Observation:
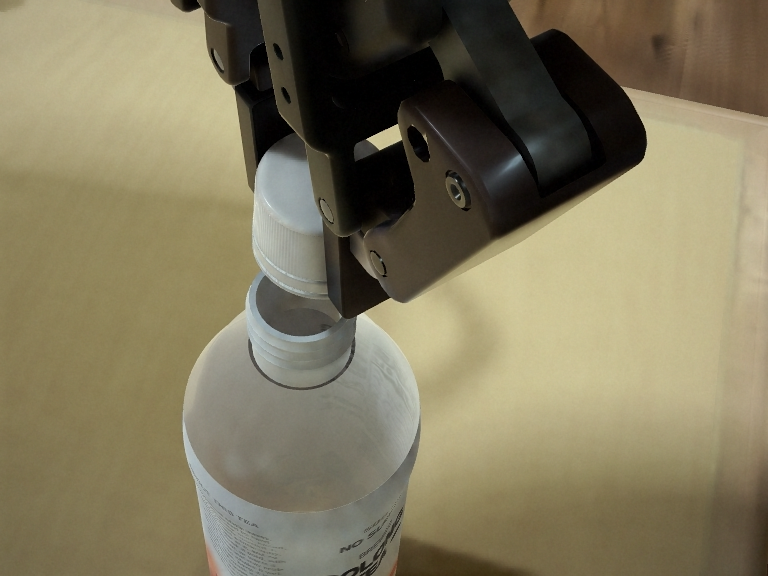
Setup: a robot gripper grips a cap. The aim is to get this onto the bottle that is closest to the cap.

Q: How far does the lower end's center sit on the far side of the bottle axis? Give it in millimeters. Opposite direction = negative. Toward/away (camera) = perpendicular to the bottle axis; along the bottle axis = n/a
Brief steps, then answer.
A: Lower end at (323, 241), bottle at (301, 297)
Gap along the axis ≈ 15.2 mm
Pushed straight on, it lands at (322, 278)
Its miss has a component of 19.0 px farther from the camera
Scale that way ≈ 3.48 px/mm
Offset = 19.0 / 3.48 = 5.5 mm
Final answer: 5.5
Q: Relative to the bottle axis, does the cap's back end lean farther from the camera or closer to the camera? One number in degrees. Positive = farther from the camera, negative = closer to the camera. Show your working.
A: If it were straight, the cap would be seen about 36° from end-on
It's seen about 36° from end-on
Its back end leans 36 - 36 = 0°
Final answer: 0
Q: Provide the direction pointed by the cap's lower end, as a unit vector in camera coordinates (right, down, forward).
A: [-0.06, 0.55, 0.83]
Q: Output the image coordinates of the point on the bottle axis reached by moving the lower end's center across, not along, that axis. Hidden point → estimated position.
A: (301, 260)
